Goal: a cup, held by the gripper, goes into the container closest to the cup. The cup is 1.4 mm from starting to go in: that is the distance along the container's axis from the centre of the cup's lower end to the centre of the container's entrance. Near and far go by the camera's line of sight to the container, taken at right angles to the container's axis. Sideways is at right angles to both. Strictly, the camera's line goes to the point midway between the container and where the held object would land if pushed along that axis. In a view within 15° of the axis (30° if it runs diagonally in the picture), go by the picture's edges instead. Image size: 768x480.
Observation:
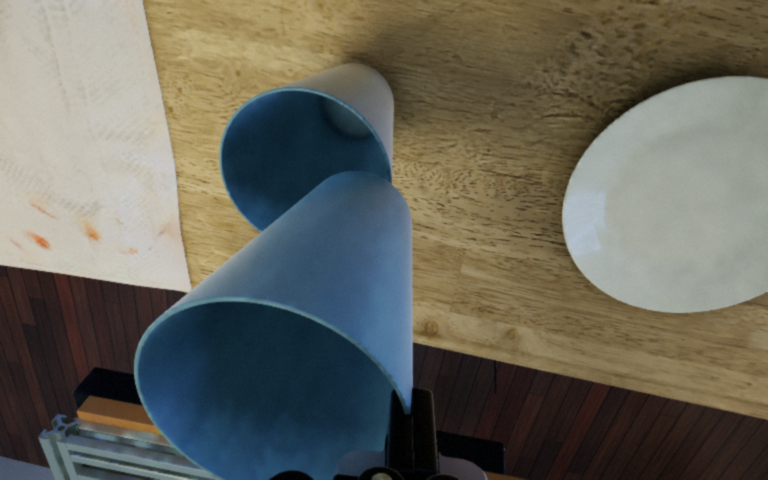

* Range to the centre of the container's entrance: 26.9 cm
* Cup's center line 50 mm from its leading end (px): (334, 273)
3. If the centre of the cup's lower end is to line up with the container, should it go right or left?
Left
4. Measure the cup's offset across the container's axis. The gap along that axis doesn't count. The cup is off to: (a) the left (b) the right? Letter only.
b
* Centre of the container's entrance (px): (303, 176)
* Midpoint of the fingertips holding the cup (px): (408, 415)
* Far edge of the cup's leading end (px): (338, 254)
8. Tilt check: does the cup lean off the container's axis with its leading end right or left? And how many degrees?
Right, 1.1°
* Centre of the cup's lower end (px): (360, 217)
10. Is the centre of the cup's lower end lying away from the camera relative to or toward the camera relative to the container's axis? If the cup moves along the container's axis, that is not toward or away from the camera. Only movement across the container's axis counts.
Away
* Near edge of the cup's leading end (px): (384, 177)
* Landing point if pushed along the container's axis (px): (361, 216)
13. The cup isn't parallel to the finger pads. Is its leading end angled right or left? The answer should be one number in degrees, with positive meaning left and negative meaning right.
-6.7
